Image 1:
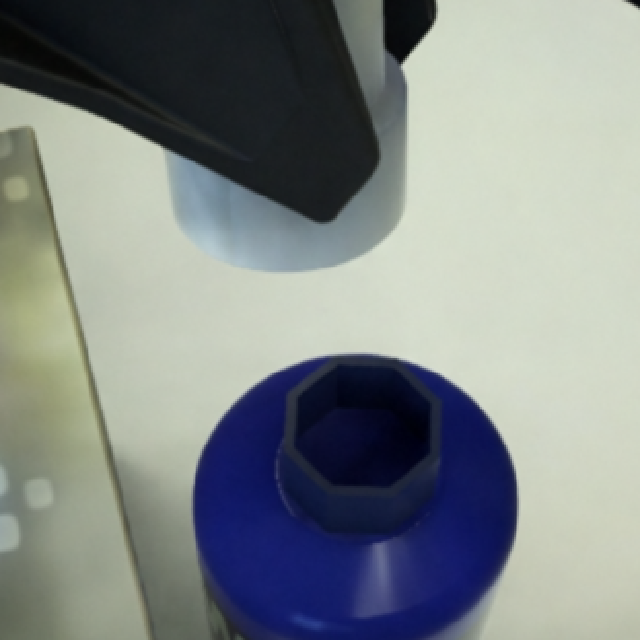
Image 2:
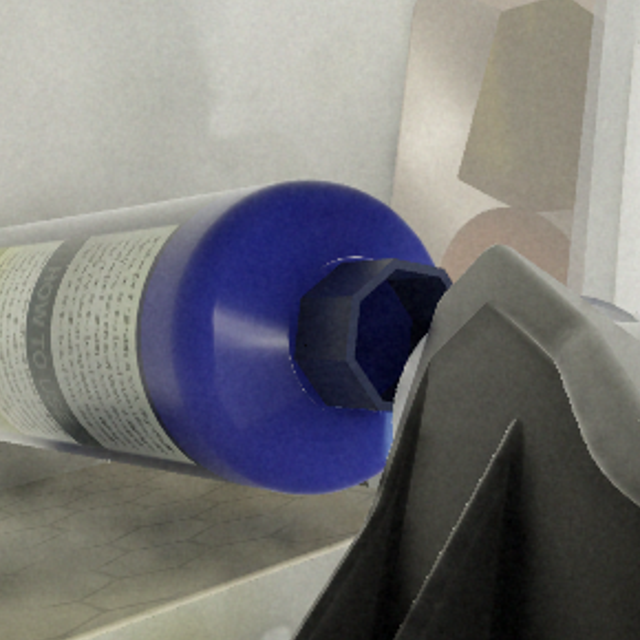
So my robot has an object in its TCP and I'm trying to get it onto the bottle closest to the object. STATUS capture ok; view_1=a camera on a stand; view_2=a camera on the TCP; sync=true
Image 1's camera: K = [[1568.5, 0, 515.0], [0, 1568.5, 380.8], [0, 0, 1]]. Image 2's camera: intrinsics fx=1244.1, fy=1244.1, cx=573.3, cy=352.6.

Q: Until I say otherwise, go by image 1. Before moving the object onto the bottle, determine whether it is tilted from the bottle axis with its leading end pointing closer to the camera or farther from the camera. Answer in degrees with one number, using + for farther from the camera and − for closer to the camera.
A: -16
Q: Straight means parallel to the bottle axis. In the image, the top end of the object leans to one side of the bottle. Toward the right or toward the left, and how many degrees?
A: Toward the left, 3°
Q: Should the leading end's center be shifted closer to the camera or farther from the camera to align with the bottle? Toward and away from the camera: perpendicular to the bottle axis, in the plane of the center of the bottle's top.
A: closer
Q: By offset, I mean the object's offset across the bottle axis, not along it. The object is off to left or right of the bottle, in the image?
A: Left
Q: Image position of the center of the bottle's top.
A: (362, 425)
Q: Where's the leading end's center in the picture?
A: (289, 198)
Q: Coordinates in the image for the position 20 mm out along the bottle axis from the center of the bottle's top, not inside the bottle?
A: (367, 357)
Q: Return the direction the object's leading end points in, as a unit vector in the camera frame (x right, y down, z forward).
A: [-0.06, 0.70, 0.71]
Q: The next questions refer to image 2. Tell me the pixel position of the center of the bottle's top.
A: (412, 338)
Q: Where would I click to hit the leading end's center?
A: (507, 418)
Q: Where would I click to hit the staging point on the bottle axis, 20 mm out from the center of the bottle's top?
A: (500, 339)
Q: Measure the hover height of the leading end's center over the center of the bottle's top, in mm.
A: 37.4 mm
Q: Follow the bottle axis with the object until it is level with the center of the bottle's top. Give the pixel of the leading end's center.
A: (332, 404)
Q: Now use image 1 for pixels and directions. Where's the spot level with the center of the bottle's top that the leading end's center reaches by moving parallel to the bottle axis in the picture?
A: (291, 345)
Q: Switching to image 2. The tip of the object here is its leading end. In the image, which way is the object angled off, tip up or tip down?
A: Tip up
